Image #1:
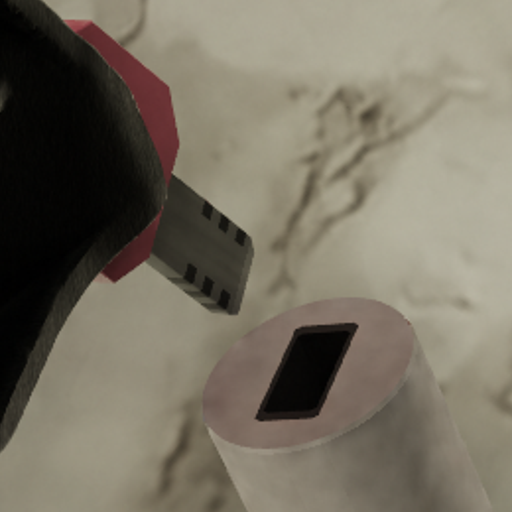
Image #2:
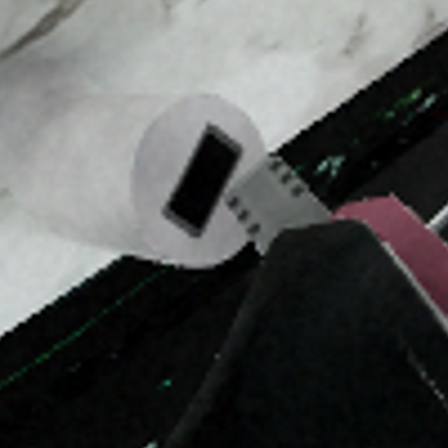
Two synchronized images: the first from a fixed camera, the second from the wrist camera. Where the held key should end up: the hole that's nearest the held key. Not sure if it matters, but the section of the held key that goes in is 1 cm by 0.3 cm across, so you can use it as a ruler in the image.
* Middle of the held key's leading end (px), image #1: (242, 283)
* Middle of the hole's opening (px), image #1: (306, 371)
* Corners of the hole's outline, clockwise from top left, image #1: (298, 334), (351, 330), (315, 410), (262, 413)
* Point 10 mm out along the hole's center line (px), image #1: (277, 309)
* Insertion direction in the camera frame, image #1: [0.35, 0.75, 0.56]
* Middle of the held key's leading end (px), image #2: (247, 175)
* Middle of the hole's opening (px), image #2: (203, 181)
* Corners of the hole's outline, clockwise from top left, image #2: (208, 130), (238, 154), (199, 231), (167, 208)
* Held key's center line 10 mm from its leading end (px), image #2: (273, 206)
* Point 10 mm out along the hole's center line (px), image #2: (243, 184)
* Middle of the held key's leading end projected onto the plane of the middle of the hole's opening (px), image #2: (190, 170)
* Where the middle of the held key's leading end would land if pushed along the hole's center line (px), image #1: (284, 372)

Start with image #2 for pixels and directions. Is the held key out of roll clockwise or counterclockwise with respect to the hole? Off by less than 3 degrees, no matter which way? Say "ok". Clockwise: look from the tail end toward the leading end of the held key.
Clockwise

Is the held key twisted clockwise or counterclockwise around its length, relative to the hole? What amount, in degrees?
Clockwise, 8.2 degrees

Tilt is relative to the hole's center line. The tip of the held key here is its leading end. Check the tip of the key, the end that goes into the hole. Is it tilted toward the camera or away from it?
Away from it

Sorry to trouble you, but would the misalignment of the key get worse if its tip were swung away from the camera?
Yes

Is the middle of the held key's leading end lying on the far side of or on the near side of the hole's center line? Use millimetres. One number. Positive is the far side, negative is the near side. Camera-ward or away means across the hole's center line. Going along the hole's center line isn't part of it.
-3

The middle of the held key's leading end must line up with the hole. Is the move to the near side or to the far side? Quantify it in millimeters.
Far side, 3 mm

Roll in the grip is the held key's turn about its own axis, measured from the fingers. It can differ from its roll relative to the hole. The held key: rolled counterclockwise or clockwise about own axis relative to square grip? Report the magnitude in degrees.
Clockwise, 1.4 degrees

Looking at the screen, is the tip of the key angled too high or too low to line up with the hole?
Too high

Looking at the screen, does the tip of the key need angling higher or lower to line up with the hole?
Lower
